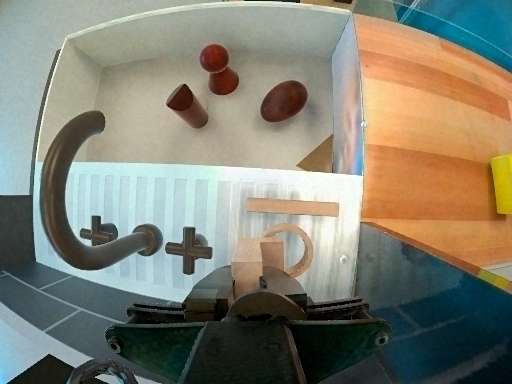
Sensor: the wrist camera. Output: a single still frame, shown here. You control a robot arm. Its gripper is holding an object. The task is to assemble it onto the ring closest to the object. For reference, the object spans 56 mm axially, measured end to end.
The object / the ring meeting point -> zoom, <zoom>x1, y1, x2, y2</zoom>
<zoom>180, 150, 350, 320</zoom>
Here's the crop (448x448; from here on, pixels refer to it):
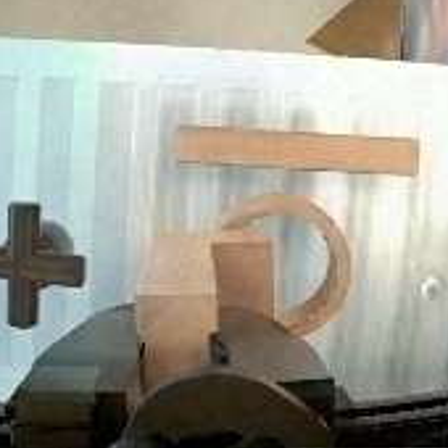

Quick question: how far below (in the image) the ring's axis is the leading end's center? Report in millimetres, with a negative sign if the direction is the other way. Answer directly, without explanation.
2.3

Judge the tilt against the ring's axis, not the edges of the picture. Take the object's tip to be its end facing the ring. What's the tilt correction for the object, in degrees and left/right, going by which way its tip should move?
4° right

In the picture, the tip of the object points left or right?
left

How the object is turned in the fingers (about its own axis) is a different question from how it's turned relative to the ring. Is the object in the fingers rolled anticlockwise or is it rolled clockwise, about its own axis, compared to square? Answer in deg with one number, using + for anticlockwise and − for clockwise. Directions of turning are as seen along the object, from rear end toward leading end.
0
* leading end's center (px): (211, 282)
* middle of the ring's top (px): (278, 272)
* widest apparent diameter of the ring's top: 150 px
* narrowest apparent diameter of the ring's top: 141 px
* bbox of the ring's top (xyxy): [203, 198, 352, 342]
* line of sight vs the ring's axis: 15°

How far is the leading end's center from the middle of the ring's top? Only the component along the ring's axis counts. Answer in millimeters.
Can't tell exactly when looking along the axis: about 0 to 18 mm. A look from the side would help.
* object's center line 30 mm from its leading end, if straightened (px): (206, 317)
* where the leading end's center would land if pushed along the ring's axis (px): (211, 280)
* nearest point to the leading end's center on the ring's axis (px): (279, 274)
